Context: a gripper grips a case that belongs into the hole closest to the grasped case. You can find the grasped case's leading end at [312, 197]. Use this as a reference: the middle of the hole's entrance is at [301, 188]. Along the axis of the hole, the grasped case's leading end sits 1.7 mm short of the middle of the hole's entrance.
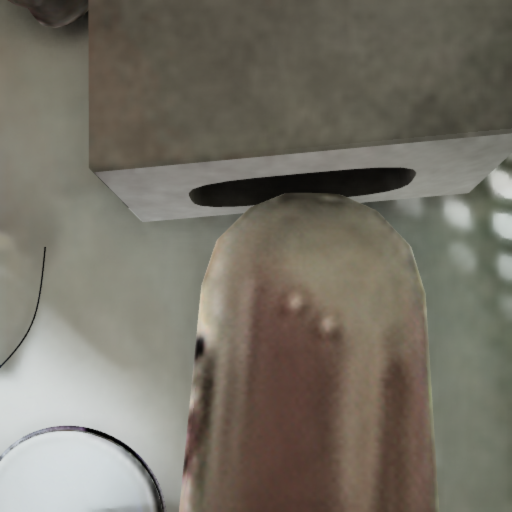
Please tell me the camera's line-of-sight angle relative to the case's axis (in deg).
63 degrees
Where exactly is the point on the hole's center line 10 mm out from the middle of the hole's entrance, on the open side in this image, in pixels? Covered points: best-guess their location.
[306, 247]
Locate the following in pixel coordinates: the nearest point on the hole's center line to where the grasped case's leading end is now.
[302, 198]
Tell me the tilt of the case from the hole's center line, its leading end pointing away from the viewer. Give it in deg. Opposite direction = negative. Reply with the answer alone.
9
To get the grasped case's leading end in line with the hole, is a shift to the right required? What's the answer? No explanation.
no
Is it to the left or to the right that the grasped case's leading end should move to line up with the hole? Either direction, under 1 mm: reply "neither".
left
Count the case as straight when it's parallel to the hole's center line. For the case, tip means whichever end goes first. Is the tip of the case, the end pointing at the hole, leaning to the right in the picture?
Yes
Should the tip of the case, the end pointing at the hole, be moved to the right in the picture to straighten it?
No
